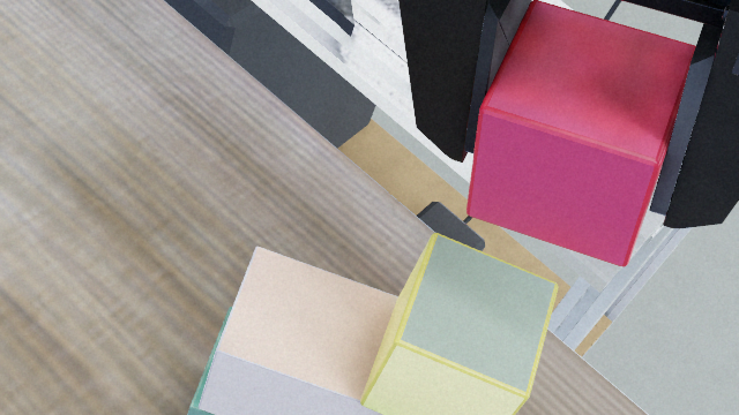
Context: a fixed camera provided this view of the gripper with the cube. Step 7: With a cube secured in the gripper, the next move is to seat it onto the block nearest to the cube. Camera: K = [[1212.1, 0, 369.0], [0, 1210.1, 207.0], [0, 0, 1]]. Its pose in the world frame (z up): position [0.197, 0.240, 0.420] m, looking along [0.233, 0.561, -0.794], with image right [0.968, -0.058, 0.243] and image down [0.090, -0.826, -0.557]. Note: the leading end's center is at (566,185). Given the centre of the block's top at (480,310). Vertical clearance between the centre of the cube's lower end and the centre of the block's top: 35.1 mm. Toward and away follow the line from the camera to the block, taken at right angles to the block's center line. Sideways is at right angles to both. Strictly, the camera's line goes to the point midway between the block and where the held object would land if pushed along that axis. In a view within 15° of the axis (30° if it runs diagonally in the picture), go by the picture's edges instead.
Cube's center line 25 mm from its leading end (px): (588,95)
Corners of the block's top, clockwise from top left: (433,228), (561,282), (530,399), (393,341)
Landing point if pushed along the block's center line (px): (504,281)
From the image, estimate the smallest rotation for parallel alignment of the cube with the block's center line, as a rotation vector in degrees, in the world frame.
[3, 13, 0]
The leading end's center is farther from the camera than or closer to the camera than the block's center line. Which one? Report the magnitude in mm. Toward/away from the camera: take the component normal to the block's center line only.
Farther, 10 mm
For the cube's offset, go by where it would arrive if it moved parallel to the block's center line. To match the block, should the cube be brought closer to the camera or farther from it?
Closer
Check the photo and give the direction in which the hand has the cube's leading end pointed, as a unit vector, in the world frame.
[0.23, -0.05, -0.97]
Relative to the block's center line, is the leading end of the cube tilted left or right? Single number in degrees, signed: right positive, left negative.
12
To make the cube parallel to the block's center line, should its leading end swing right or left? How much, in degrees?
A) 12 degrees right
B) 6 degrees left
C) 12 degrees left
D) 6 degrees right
C
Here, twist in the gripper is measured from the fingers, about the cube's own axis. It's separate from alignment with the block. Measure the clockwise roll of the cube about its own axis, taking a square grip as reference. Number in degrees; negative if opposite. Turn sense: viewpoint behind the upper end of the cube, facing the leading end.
0
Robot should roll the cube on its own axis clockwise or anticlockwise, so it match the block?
anticlockwise
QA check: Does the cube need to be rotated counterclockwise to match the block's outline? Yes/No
Yes
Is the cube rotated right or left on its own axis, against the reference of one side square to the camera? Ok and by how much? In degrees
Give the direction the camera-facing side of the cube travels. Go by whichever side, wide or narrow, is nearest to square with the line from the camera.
Left, 6 degrees
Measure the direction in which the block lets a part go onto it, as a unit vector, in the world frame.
[0.00, 0.00, -1.00]
